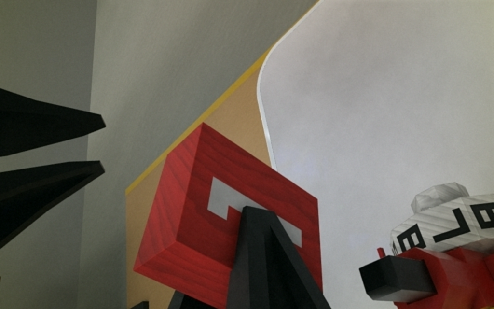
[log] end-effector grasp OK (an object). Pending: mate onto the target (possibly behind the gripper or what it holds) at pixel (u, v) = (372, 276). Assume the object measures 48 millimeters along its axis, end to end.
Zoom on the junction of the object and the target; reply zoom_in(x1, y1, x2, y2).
zoom_in(190, 69, 430, 309)
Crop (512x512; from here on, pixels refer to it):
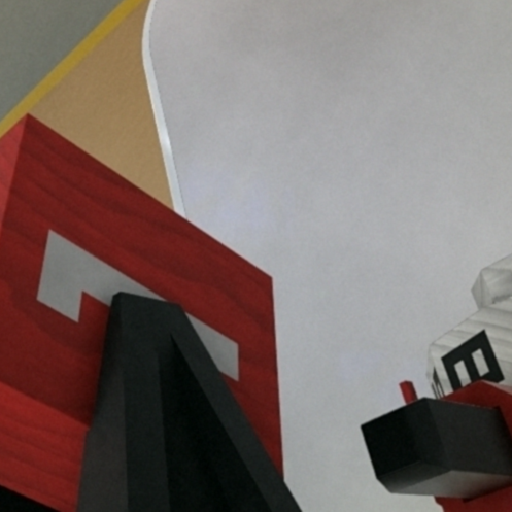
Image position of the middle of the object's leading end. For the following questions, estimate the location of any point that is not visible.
[231, 411]
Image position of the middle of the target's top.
[389, 442]
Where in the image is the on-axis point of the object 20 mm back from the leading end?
[128, 354]
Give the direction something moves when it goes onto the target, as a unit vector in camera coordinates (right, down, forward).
[0.76, 0.24, 0.60]
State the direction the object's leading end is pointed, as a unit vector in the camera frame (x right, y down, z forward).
[0.75, 0.50, 0.42]
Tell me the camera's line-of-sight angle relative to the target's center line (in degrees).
34
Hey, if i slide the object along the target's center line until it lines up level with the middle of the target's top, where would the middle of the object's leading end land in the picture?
[348, 426]
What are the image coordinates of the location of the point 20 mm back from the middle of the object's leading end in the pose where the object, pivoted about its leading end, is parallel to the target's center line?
[127, 398]
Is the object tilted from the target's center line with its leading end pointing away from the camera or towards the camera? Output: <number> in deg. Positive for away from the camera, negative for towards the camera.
-6
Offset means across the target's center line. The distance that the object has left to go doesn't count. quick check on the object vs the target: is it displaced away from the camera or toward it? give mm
away from the camera, 7.9 mm
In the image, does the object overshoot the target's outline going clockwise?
No.
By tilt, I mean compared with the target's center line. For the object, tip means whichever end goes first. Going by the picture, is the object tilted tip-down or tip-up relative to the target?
tip-down
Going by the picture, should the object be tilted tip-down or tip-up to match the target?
tip-up
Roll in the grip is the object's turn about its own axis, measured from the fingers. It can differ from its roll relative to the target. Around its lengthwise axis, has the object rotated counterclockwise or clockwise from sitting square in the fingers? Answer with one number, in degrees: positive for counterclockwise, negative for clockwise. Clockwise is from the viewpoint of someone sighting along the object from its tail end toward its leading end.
5
